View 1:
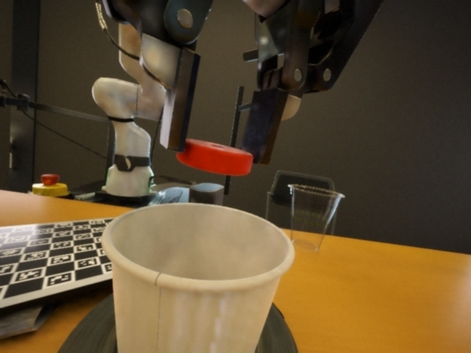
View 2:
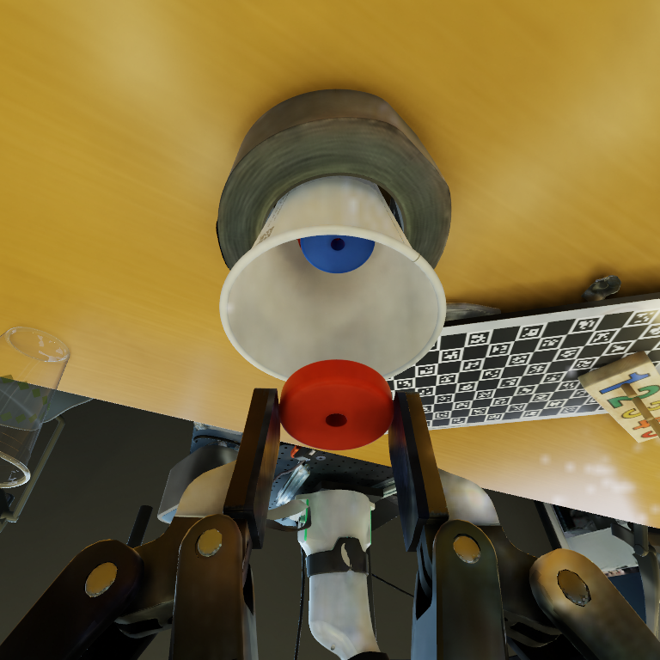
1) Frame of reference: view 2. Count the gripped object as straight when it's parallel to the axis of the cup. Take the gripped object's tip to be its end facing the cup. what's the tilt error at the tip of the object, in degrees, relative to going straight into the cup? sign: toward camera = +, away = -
-7°
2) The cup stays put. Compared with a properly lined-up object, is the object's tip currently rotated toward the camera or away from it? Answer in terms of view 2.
The tip is rotated 7° away from the camera.
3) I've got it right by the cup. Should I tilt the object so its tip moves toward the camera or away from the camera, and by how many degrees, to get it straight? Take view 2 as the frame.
Tip toward the camera, 7°
